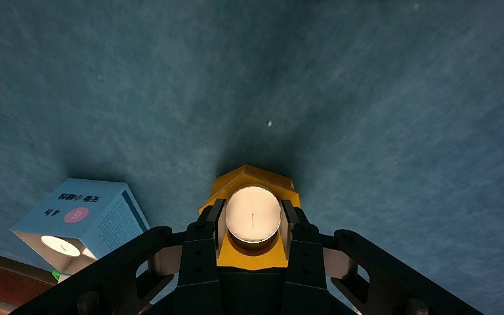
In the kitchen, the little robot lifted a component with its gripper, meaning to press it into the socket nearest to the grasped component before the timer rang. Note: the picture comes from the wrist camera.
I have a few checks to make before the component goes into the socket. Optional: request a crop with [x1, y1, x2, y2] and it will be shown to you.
[150, 120, 320, 290]
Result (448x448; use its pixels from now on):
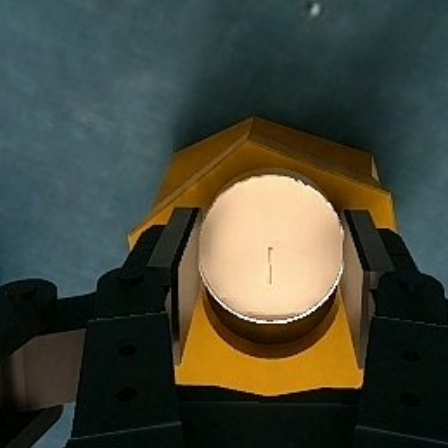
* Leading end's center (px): (271, 234)
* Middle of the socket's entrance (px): (271, 290)
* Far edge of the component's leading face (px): (271, 302)
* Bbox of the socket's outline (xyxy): [201, 220, 341, 359]
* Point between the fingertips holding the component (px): (270, 252)
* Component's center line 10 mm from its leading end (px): (270, 244)
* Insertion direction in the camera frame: [0.01, -0.03, 1.00]
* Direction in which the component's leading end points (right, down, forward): [0.01, -0.02, 1.00]
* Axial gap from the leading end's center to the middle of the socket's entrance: 4.6 mm
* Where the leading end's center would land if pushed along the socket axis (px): (271, 230)
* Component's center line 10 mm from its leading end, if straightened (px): (271, 244)
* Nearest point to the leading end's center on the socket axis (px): (271, 295)

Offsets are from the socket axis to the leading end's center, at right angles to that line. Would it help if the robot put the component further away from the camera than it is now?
Yes

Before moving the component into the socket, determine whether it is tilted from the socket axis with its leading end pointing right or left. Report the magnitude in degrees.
0°

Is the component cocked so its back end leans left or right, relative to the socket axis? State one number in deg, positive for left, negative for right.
0

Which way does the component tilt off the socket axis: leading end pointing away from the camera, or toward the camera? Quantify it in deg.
Away, 1°

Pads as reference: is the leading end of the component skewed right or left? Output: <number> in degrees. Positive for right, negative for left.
0
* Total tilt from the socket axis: 1°
